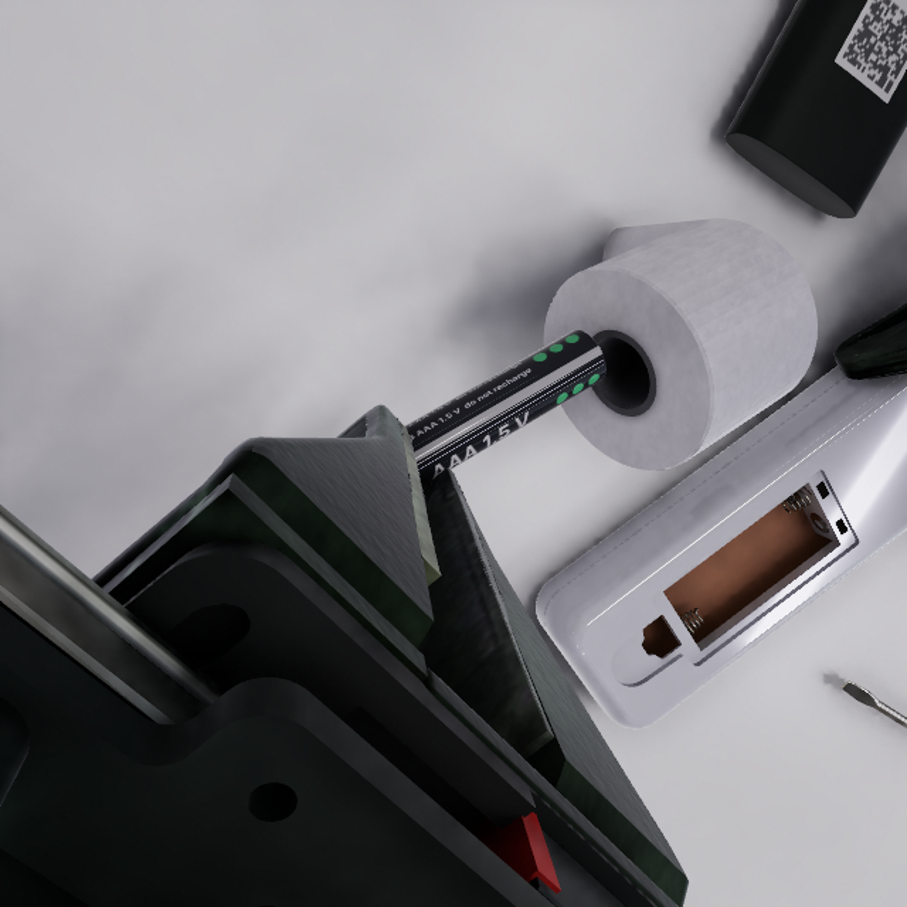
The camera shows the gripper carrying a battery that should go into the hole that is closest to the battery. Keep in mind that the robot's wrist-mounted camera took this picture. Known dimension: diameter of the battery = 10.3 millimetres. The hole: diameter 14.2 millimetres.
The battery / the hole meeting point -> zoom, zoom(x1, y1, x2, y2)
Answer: zoom(370, 130, 700, 460)
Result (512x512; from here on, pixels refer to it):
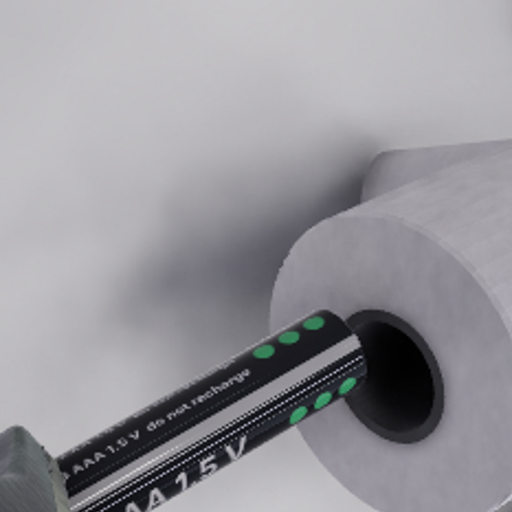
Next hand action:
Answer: Swing the battery's back end 2° toward the top of the picture and 15° nearer to the camera, pivoting on its leading end. Move the battery 5.8 mm toward the bottom of the picture and 2.1 mm further from the camera. Then slide it straight in.
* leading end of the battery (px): (341, 346)
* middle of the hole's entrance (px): (386, 377)
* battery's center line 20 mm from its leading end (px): (201, 427)
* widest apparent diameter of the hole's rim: 119 px
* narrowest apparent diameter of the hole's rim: 82 px
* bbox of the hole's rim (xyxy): [342, 321, 434, 432]
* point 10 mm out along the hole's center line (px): (329, 408)
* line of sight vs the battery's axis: 63°
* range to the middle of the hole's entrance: 15.3 cm
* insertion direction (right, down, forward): [0.77, -0.41, 0.50]
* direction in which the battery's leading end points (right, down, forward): [0.83, -0.49, 0.26]
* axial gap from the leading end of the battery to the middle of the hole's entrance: 5.8 mm
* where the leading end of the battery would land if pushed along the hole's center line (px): (375, 329)
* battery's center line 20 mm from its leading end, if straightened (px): (215, 410)
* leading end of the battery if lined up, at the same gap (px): (353, 395)
